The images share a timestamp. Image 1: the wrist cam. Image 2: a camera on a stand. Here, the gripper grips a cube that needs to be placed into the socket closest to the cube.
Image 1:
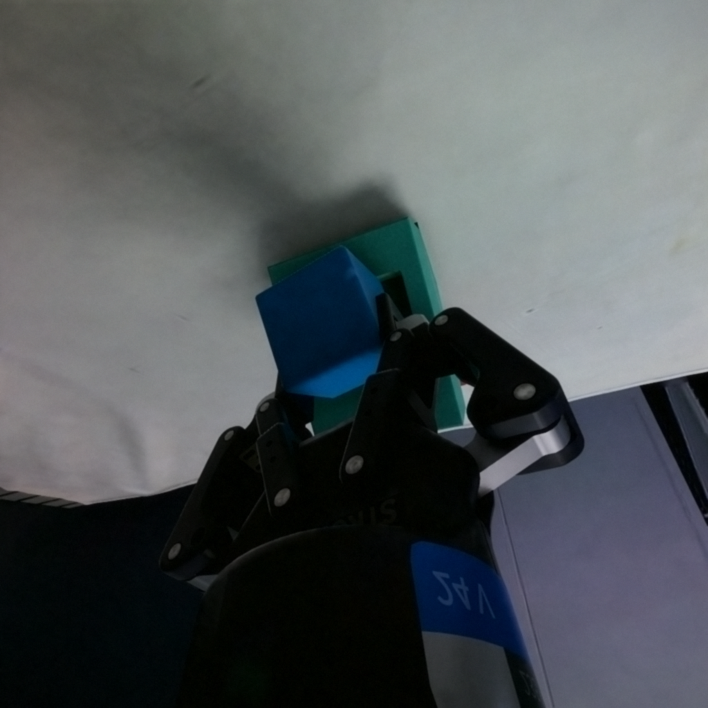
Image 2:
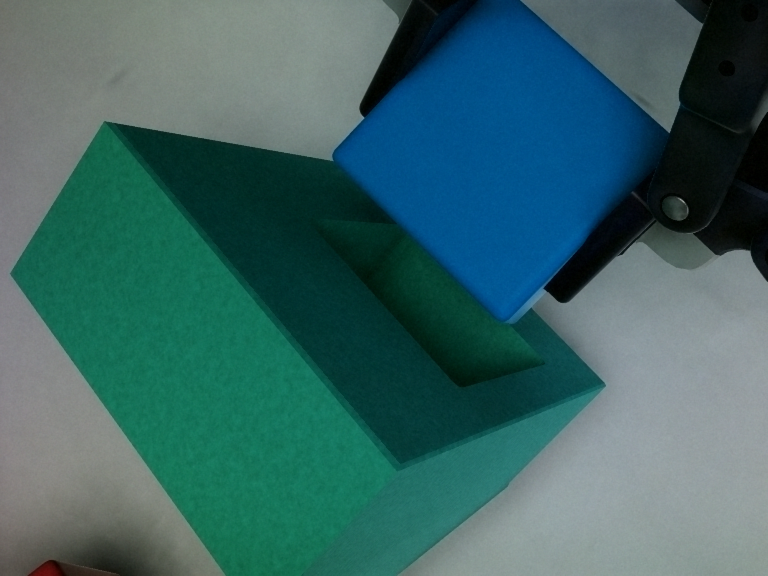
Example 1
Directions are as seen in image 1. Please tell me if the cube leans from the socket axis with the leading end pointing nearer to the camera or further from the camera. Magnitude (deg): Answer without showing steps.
nearer, 2°
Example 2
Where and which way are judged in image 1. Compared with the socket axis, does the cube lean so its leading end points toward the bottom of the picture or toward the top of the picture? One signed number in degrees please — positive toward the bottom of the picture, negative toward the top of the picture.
16
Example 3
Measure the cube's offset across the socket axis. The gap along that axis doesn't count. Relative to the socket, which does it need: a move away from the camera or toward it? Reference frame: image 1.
toward
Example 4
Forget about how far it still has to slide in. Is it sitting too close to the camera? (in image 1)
No
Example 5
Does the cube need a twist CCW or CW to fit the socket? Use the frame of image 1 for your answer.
It needs an 11° twist CW.
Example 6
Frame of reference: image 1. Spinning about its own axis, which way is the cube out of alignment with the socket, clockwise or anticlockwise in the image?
It's out anticlockwise.
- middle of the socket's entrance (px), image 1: (368, 327)
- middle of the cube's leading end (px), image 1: (356, 338)
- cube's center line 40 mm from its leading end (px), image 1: (322, 322)
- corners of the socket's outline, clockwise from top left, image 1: (316, 295), (400, 268), (424, 360), (339, 380)
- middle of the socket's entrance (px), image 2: (433, 295)
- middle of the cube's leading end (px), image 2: (428, 249)
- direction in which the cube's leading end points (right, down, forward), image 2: [-0.69, 0.72, 0.09]
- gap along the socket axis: 8.3 mm
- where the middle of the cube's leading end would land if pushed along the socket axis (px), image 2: (406, 276)
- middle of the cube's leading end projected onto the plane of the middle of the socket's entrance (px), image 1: (360, 337)
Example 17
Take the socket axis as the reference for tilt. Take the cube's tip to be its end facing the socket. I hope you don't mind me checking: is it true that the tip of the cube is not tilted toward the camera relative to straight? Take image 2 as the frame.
No
